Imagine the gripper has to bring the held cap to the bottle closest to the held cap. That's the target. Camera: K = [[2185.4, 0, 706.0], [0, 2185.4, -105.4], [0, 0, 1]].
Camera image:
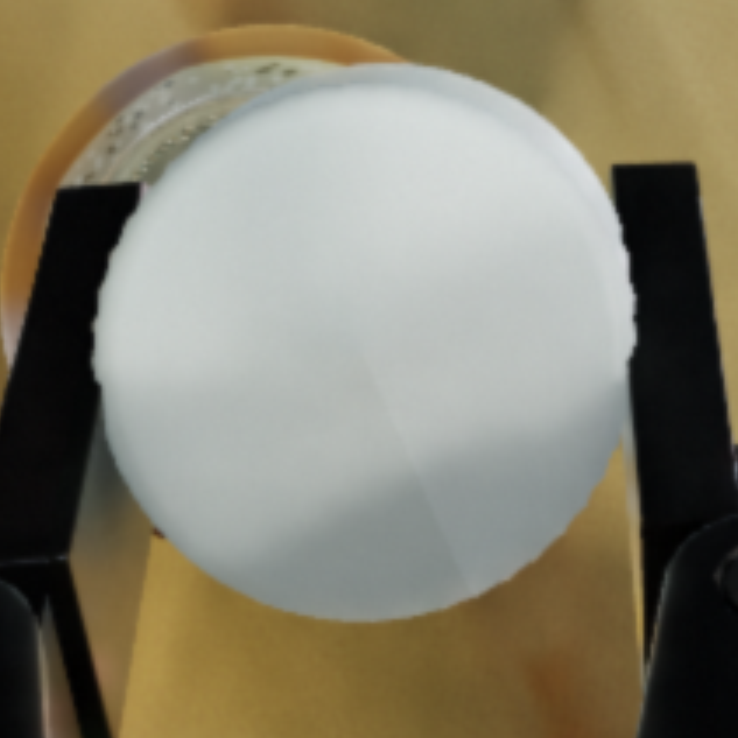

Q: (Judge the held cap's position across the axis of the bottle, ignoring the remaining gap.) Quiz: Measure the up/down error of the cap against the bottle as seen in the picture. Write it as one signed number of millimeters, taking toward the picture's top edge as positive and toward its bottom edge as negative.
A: -6.4 mm

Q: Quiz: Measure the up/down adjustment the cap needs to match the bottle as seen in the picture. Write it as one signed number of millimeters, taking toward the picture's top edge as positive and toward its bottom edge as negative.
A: +6.4 mm

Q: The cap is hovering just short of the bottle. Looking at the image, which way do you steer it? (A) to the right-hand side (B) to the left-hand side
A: B

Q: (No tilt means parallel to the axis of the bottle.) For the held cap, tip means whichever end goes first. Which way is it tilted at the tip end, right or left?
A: right

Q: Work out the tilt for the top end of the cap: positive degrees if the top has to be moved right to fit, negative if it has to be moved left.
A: +6°

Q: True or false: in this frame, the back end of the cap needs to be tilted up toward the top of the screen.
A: True

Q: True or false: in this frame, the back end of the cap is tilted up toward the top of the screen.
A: False

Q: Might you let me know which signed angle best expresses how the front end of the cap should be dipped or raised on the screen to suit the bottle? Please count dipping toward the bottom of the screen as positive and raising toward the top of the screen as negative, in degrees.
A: +12°
